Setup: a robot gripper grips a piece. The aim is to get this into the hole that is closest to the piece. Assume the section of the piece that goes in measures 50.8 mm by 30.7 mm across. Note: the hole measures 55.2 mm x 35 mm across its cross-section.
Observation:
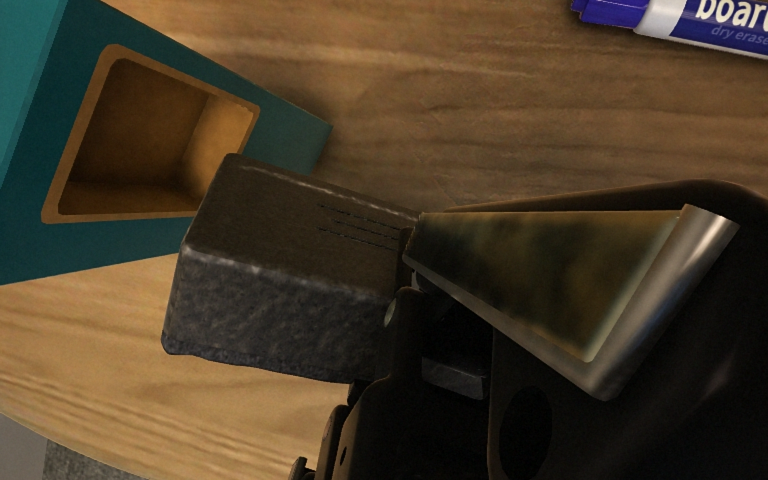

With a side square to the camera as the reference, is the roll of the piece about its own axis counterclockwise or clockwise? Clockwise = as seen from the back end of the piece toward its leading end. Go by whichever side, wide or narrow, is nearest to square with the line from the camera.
Counterclockwise
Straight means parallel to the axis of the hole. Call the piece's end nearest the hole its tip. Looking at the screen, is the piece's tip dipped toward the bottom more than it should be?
Yes
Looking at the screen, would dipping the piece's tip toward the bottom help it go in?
No
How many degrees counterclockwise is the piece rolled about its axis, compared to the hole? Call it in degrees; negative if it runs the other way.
18
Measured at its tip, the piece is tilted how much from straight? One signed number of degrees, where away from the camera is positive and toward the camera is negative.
-23°
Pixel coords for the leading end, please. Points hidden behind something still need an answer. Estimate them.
[194, 237]
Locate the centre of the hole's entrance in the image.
[175, 153]
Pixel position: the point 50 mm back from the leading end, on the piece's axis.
[379, 285]
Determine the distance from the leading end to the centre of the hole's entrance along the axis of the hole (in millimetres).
16 mm
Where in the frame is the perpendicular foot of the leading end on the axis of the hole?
[227, 183]
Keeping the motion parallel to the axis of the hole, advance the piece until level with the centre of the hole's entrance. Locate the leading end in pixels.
[143, 206]
